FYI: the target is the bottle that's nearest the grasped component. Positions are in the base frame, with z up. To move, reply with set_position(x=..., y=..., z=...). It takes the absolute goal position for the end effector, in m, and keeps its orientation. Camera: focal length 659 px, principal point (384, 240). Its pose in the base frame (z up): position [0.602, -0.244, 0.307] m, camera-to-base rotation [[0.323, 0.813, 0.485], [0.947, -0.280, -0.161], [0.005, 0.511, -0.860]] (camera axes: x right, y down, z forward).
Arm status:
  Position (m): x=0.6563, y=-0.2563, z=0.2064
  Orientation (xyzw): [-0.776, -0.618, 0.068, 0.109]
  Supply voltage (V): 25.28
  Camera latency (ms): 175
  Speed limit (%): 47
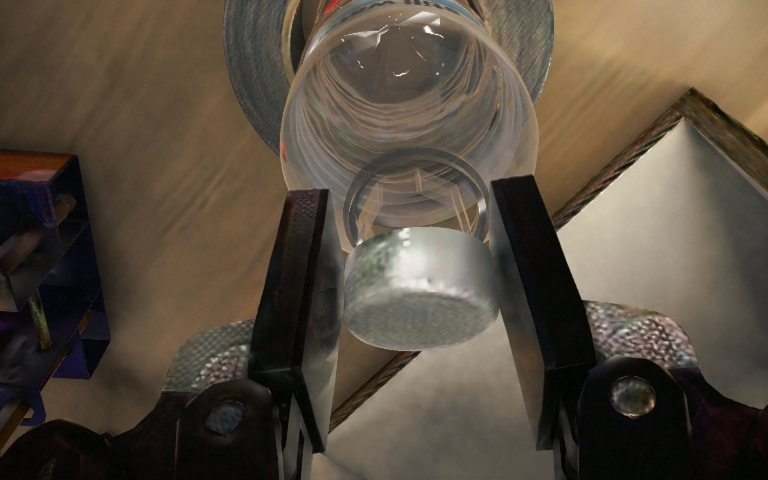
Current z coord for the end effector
0.2064

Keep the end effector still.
set_position(x=0.6563, y=-0.2563, z=0.2064)

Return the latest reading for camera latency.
175 ms
